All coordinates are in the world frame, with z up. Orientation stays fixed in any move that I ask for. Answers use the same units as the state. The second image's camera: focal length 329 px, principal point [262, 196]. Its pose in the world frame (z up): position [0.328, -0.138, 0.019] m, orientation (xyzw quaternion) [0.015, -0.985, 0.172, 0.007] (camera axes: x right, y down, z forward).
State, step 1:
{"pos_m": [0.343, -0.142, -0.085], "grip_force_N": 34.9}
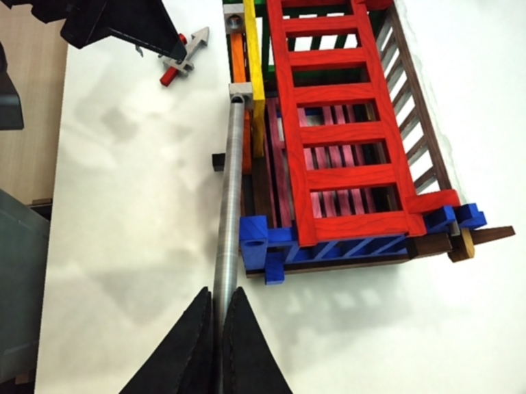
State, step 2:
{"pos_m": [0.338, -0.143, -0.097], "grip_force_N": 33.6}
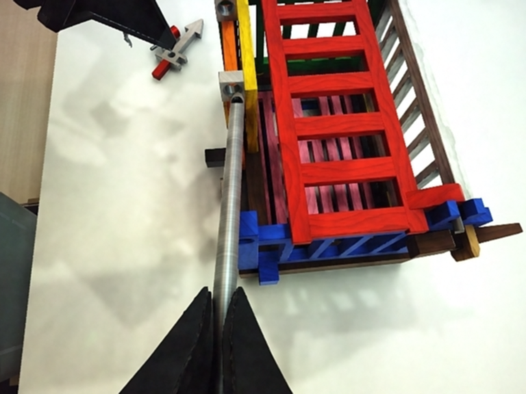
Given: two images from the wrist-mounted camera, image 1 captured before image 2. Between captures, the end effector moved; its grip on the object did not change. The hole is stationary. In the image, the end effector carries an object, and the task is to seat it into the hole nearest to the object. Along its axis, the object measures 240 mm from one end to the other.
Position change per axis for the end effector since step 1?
[-0.005, -0.001, -0.012]
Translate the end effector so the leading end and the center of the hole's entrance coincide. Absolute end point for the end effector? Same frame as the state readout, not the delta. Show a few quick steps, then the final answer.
Now at [0.338, -0.143, -0.097]
Move by [0.003, -0.004, 0.000]
x: 0.338 + 0.003 = 0.341
y: -0.143 - 0.004 = -0.147
z: -0.097 + 0.000 = -0.097
=> [0.341, -0.147, -0.097]
